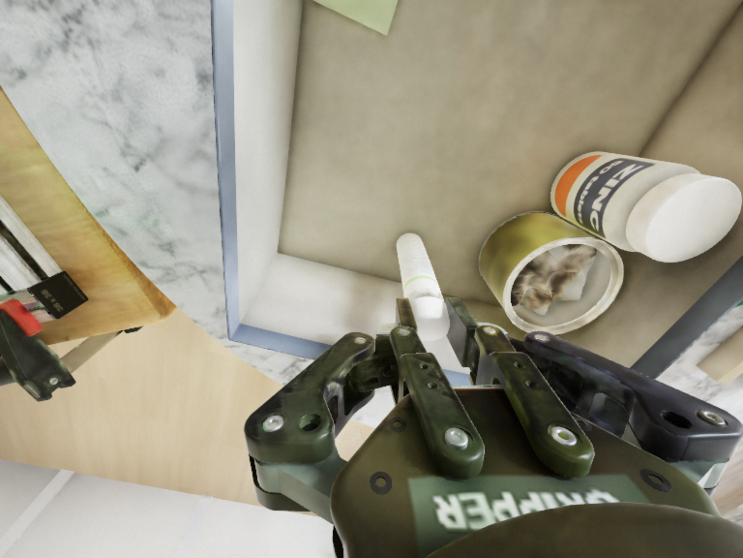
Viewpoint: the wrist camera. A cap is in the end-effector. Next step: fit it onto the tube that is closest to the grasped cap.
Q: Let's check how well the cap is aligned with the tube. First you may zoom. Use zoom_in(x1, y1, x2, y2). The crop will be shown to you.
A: zoom_in(380, 250, 480, 350)
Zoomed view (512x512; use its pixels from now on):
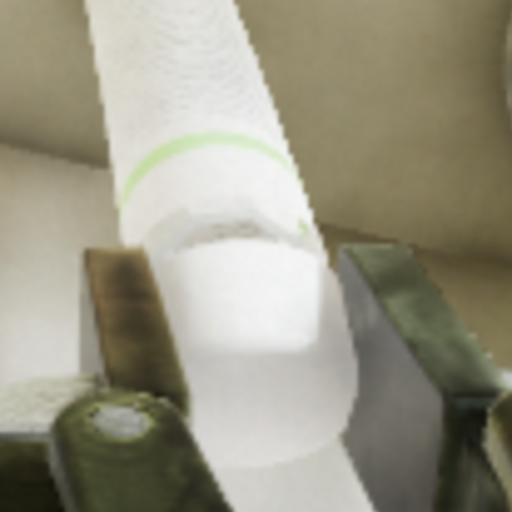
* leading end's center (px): (234, 309)
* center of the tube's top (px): (227, 276)
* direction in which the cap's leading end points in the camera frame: [0.01, -0.70, 0.72]
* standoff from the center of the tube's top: 10.6 mm
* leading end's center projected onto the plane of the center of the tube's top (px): (220, 258)
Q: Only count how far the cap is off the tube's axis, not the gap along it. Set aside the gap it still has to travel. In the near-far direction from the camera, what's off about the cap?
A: It's too near the camera.
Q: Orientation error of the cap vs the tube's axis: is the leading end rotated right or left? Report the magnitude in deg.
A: 4.8° right
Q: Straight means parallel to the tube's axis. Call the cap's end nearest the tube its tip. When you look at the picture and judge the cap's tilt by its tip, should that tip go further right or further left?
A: The tip should go further left.
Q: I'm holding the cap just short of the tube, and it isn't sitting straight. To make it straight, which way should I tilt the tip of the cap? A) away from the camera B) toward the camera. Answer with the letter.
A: A
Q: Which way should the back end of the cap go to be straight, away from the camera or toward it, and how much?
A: Toward the camera, 14.4 degrees.
